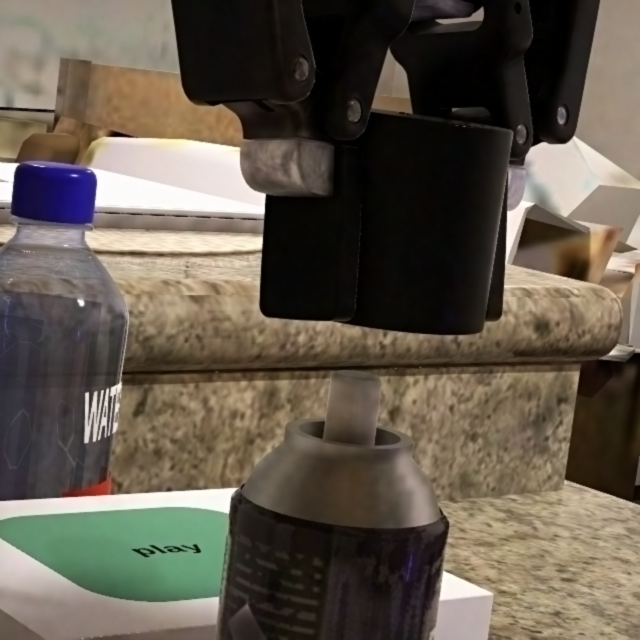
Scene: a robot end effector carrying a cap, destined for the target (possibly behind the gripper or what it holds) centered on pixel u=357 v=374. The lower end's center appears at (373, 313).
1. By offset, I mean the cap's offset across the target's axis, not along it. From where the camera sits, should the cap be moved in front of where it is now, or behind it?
in front
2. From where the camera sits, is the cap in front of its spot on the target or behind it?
behind
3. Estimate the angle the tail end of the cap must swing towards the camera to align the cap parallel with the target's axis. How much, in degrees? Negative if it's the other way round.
1
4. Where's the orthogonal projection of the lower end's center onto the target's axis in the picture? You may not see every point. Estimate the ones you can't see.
(364, 314)
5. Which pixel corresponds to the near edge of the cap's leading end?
(371, 328)
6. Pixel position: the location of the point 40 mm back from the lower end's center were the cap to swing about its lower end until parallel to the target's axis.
(394, 141)
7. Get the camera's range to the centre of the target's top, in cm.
42.7 cm
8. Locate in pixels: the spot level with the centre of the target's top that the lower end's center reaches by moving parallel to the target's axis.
(365, 373)
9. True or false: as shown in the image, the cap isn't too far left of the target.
True
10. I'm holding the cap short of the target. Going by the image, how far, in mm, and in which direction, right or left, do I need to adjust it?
1.9 mm, left
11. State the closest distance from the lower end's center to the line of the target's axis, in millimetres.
3.0 mm
